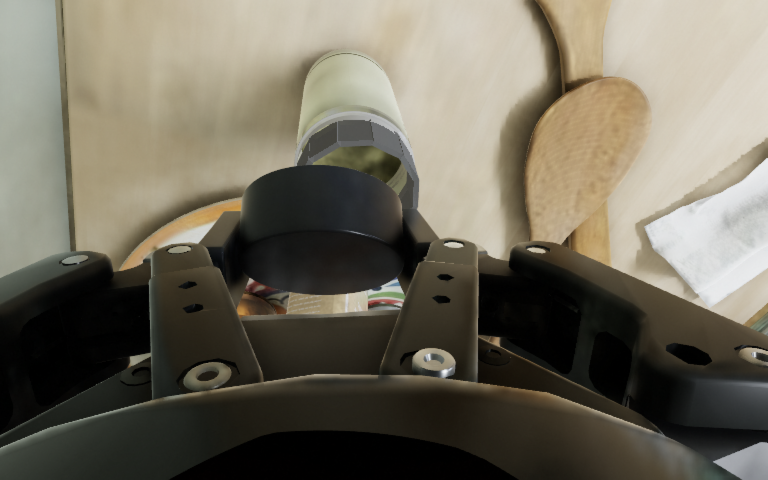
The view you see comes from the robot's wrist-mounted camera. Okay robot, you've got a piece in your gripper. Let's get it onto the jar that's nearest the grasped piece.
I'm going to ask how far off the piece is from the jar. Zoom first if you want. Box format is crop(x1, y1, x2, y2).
crop(200, 0, 510, 310)
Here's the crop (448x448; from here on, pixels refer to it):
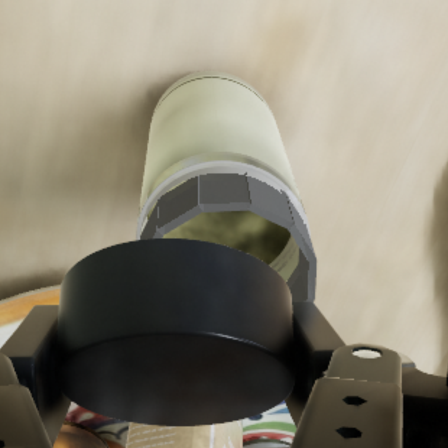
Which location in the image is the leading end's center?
(179, 304)
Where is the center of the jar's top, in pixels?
(228, 285)
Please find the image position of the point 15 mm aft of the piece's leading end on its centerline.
(178, 366)
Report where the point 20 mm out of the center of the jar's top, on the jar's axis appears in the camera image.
(233, 334)
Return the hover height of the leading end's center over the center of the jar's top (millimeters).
15
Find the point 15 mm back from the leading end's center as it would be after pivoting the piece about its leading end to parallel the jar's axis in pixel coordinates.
(178, 345)
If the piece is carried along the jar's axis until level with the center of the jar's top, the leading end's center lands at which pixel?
(179, 268)
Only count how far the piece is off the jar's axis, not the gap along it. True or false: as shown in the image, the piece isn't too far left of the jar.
False
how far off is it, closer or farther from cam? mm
closer, 5 mm
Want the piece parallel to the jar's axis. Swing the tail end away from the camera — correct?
No
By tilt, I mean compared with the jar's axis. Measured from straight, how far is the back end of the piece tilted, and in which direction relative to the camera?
27°, away from the camera
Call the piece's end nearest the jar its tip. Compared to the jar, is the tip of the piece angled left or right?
Right.
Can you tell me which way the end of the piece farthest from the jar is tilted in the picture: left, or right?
Left
